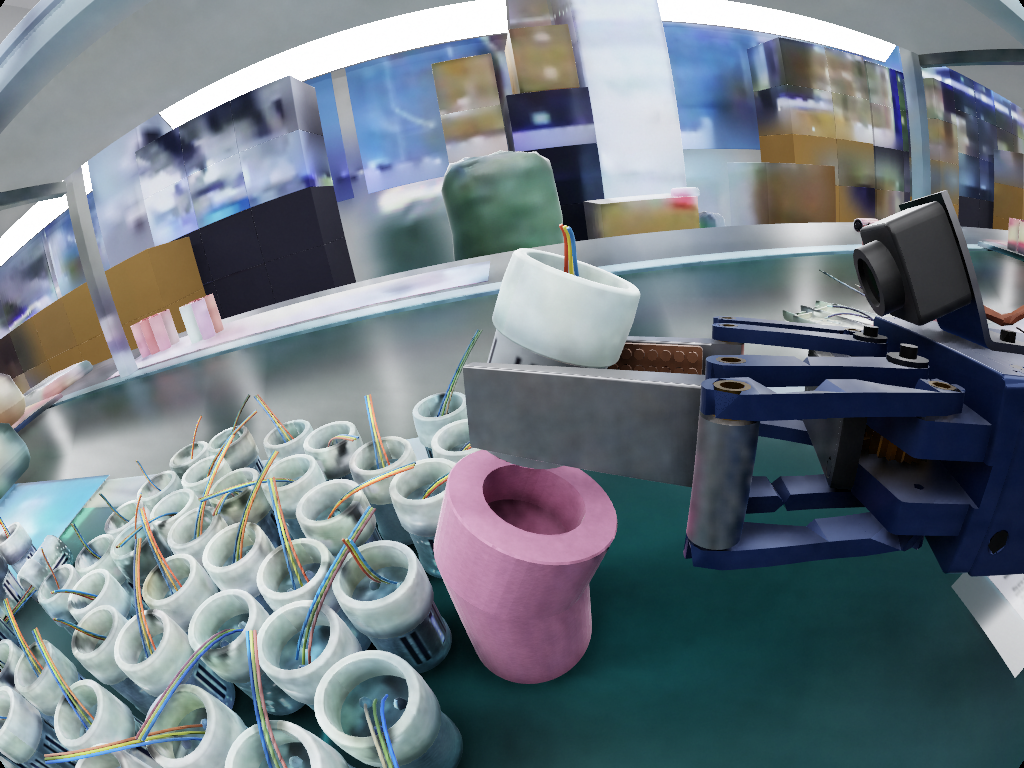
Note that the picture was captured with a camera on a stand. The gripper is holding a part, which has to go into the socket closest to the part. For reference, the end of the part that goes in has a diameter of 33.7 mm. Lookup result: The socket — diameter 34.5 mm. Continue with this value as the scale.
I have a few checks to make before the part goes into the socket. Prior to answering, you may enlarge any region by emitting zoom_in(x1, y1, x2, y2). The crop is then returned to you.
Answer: zoom_in(240, 160, 680, 600)
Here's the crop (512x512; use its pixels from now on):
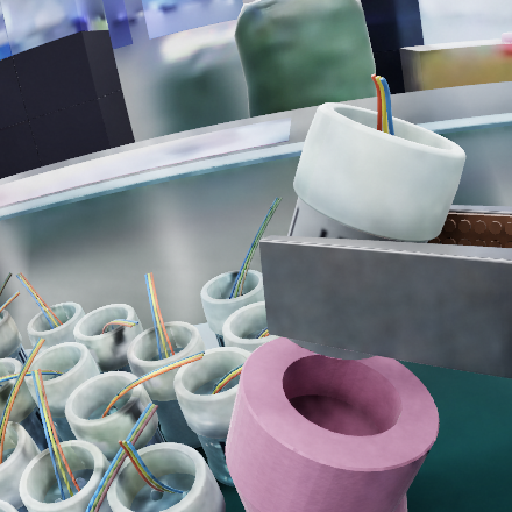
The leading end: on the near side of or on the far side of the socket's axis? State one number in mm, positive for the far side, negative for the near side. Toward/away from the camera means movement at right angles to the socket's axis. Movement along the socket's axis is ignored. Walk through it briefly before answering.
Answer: Leading end at x=328, y=320, socket at x=343, y=392
Gap along the axis ≈ 19.7 mm
Pushed straight in, it lands at x=310, y=378
Its miss has a component of 2.4 px to the far side
Scale that way ≈ 2.14 px/mm
Offset = 2.4 / 2.14 = 1.1 mm
=> 1.1
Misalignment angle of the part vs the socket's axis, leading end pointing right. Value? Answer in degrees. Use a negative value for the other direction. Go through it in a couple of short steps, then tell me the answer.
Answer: Leading end at x=328, y=320
50 mm back along its center line: x=390, y=135
If it were straight, that would be at x=385, y=133
The difference has a component of 6.3 px right
At about 4.45 px/mm, that's 6.3 / 4.45 = 1.4 mm
Its back end leans asin(1.4 / 50) = 2° that way, so its leading end points left
=> -2
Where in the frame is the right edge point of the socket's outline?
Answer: x=402, y=410
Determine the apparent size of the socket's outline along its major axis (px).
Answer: 124 px
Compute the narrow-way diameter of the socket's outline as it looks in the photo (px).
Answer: 75 px
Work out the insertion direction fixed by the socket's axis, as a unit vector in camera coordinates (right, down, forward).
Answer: [-0.25, 0.88, 0.40]
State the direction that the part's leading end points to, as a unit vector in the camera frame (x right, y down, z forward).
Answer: [-0.27, 0.87, 0.42]
